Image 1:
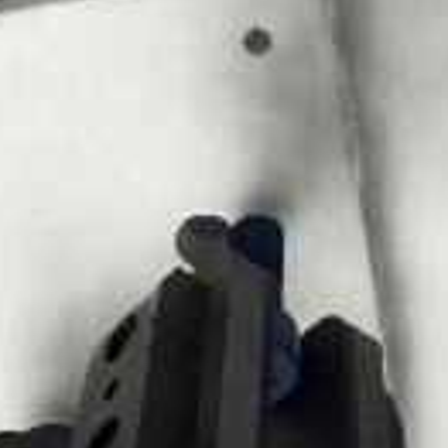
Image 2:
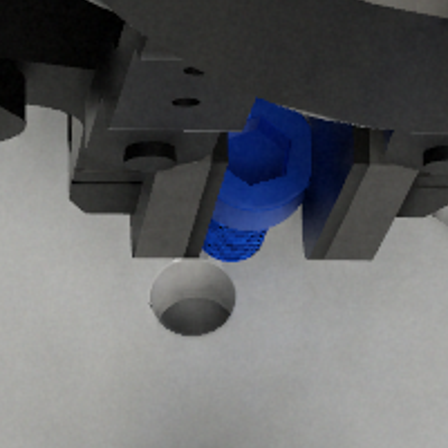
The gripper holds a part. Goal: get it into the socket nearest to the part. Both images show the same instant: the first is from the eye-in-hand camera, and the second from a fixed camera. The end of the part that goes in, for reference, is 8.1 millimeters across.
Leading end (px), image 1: (256, 234)
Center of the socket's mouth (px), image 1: (205, 242)
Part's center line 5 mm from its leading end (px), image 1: (255, 256)
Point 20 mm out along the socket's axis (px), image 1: (198, 312)
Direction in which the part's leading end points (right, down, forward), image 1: [0.08, -0.50, 0.86]
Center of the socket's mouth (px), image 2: (192, 296)
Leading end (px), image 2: (228, 226)
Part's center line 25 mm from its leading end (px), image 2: (252, 159)
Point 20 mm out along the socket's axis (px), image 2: (185, 211)
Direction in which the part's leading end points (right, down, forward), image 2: [-0.12, 0.25, 0.96]
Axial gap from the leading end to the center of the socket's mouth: 0.0025 m
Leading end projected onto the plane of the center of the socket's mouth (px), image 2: (228, 237)
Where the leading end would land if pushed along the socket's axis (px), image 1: (256, 226)
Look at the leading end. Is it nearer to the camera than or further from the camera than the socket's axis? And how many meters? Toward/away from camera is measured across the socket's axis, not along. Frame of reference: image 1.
Nearer, 0.0032 m
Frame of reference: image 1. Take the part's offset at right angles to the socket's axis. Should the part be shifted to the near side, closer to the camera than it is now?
No
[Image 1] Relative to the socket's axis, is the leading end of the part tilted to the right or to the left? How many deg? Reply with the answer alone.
Right, 1°
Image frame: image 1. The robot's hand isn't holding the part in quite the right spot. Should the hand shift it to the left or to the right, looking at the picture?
It should shift it to the left.
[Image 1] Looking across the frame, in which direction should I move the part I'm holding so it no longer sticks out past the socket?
To the left.
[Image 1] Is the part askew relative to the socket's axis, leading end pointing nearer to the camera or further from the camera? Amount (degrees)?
Nearer, 13°
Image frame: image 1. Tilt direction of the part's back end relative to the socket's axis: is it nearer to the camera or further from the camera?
Further
